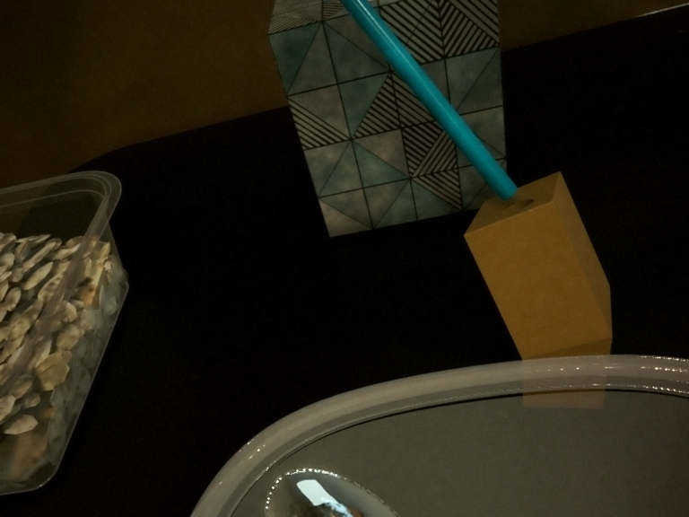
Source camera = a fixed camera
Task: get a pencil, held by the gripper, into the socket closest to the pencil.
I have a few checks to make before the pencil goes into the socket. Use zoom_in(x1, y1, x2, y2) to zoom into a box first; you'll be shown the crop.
zoom_in(440, 100, 560, 220)
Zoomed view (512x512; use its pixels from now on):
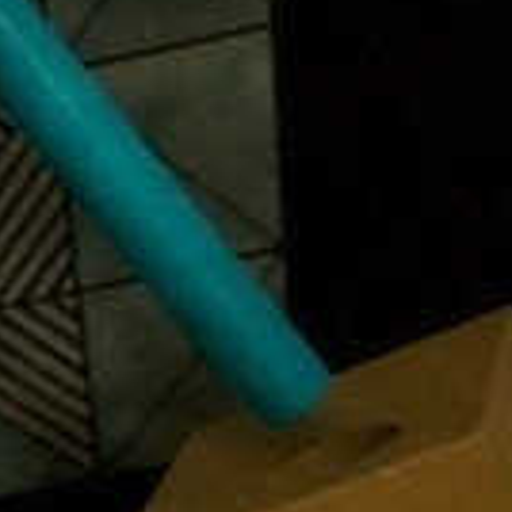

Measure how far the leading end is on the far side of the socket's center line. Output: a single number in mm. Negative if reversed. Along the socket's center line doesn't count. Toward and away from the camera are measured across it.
3.4

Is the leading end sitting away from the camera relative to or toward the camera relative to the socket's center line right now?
Away

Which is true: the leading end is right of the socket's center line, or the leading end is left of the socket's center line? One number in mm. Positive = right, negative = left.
-0.6

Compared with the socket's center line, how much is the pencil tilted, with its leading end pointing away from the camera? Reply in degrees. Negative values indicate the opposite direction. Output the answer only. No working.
6.3

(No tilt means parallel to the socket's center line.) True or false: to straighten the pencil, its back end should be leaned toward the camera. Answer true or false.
false

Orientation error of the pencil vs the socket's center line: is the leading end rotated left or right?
Right

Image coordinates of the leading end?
(302, 408)

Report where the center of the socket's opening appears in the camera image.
(331, 456)

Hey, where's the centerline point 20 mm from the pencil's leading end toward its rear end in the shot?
(161, 234)

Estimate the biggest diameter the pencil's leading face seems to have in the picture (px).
87

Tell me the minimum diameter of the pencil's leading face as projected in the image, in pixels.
24

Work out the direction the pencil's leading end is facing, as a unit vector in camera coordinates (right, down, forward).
[0.66, 0.72, 0.19]

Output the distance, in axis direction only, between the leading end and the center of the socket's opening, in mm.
4.2

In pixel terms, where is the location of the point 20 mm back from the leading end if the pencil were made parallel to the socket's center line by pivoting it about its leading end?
(208, 200)

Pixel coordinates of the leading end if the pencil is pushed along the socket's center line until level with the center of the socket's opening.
(321, 451)

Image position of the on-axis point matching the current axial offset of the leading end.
(312, 412)
